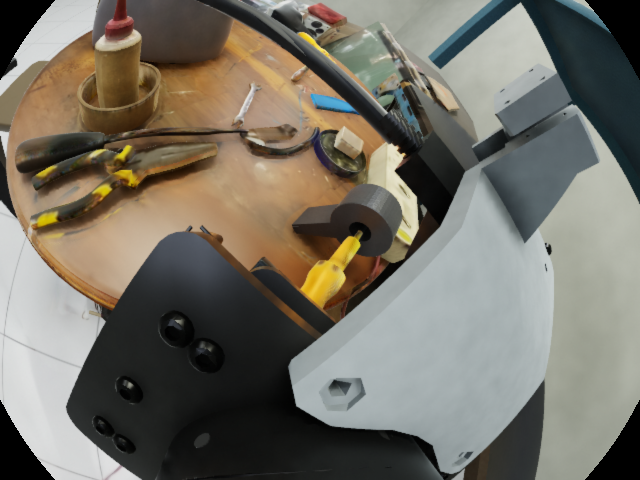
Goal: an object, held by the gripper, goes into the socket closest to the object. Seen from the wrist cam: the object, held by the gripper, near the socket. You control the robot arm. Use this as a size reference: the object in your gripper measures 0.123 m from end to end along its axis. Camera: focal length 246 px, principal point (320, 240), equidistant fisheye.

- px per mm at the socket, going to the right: 1.4
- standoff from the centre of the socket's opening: 0.3 mm
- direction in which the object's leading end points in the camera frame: [0.54, -0.64, 0.55]
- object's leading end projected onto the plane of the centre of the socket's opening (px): (360, 232)
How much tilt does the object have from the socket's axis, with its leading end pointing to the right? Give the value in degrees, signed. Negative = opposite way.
+3
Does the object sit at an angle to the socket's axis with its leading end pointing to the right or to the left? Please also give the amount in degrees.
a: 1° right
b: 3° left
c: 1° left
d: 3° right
d
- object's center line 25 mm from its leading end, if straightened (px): (345, 255)
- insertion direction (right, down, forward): [0.48, -0.62, 0.61]
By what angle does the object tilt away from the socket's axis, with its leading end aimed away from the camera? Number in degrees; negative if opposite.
-4
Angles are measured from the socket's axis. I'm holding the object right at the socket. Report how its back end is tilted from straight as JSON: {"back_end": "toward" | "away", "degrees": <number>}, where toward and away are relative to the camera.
{"back_end": "away", "degrees": 4}
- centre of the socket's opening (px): (359, 231)
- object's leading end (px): (360, 232)
